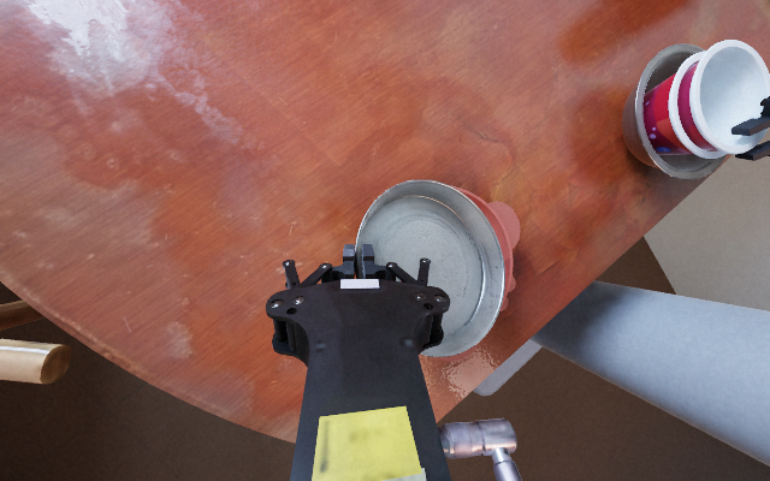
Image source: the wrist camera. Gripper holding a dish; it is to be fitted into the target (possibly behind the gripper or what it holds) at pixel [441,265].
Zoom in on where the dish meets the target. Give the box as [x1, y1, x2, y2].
[230, 50, 610, 430]
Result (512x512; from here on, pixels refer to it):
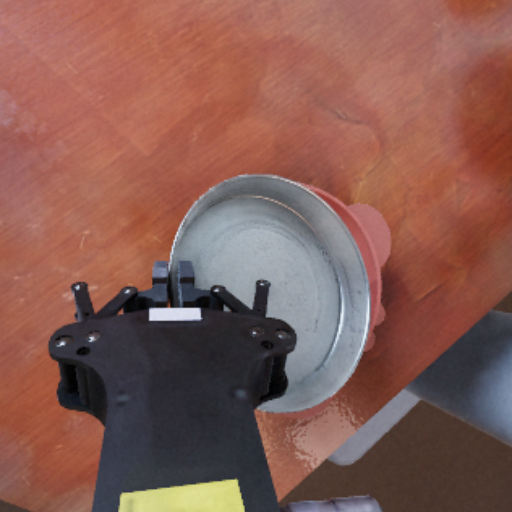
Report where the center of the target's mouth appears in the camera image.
(285, 289)
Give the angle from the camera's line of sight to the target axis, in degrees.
25 degrees
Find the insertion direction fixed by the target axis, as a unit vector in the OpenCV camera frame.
[-0.21, -0.03, 0.98]
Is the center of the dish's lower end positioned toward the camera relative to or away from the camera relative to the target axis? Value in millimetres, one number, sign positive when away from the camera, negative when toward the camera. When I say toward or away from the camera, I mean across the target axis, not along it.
-25.6
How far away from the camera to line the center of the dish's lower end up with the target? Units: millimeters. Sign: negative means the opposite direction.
25.6
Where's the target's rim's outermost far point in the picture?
(373, 316)
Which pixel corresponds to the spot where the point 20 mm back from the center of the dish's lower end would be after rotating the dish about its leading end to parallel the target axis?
(275, 294)
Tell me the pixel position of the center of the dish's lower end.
(263, 290)
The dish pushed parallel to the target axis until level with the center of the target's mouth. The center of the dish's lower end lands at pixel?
(251, 286)
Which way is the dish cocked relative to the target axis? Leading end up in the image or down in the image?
Down
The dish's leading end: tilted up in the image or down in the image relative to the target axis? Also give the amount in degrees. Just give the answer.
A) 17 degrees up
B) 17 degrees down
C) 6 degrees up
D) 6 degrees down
B
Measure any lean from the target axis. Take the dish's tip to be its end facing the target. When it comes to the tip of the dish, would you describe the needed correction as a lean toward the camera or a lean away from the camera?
Away
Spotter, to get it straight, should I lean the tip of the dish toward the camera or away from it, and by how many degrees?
Away from the camera, 8°
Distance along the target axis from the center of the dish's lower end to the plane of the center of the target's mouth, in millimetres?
Hard to tell at this size: probably 6 to 34 mm. A closer look would help.
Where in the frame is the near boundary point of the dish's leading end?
(171, 257)
